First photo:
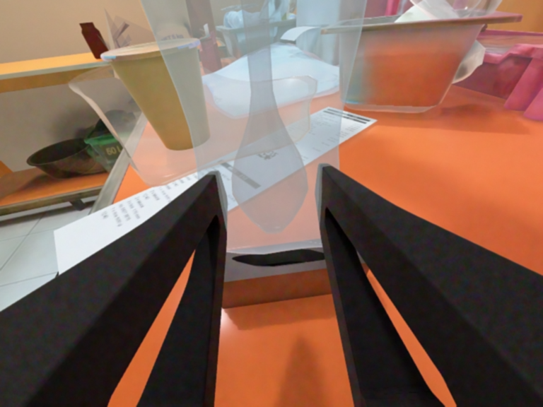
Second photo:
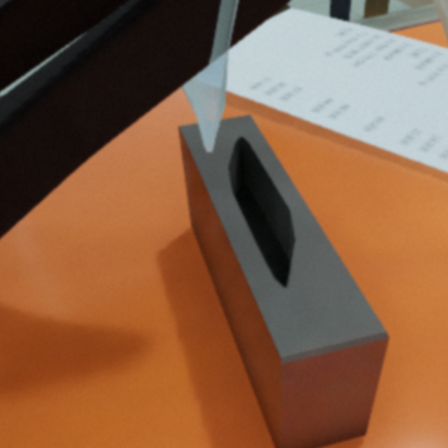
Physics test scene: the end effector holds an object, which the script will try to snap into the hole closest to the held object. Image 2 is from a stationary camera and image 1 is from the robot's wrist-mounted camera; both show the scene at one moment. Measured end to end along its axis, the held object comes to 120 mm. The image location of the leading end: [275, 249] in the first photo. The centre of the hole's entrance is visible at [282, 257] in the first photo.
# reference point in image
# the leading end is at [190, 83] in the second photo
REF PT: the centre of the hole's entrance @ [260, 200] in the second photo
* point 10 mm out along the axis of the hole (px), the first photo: [281, 244]
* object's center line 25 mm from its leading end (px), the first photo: [270, 191]
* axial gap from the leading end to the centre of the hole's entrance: 22.3 mm
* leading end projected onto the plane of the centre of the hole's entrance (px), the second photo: [202, 200]
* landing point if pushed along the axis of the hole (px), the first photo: [278, 278]
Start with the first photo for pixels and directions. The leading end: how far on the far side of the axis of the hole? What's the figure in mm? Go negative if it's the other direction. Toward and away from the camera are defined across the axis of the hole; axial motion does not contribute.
-11.0
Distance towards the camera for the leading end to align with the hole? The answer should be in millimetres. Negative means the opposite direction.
-11.0
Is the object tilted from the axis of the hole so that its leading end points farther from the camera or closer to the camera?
closer
